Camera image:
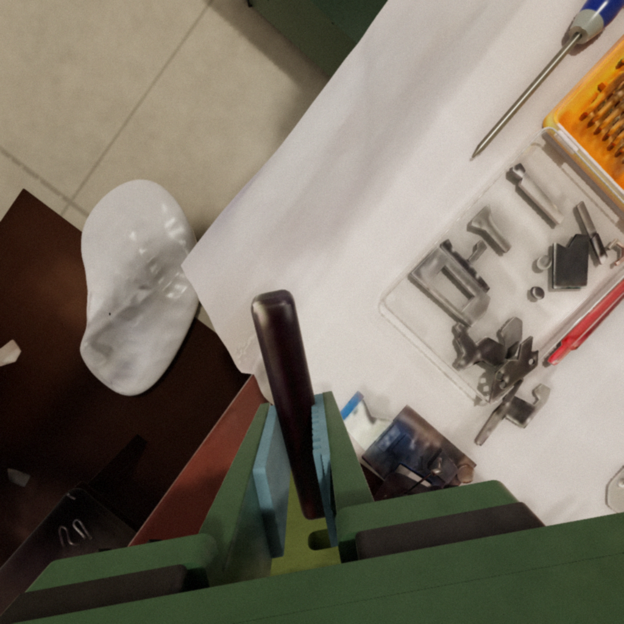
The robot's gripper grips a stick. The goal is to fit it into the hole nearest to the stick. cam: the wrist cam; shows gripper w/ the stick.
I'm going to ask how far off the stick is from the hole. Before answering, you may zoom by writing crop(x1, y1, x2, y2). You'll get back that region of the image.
crop(190, 314, 500, 624)
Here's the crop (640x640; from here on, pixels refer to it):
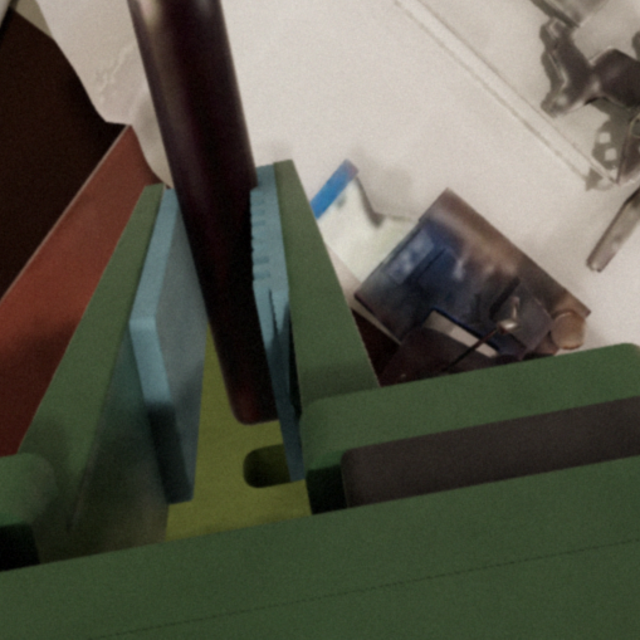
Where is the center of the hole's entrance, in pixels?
[278, 463]
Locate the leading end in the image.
[267, 407]
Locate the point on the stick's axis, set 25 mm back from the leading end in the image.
[243, 301]
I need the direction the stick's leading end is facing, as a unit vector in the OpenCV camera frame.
[0.17, 0.91, 0.38]
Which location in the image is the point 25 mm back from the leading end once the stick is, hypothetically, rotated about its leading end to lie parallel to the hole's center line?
[241, 278]
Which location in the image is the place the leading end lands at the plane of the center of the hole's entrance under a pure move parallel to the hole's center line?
[285, 495]
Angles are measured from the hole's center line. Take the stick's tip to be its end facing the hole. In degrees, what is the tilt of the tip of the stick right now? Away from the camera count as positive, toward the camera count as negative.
+16°
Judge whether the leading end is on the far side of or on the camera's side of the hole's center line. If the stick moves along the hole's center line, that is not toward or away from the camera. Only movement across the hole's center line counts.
Camera's side
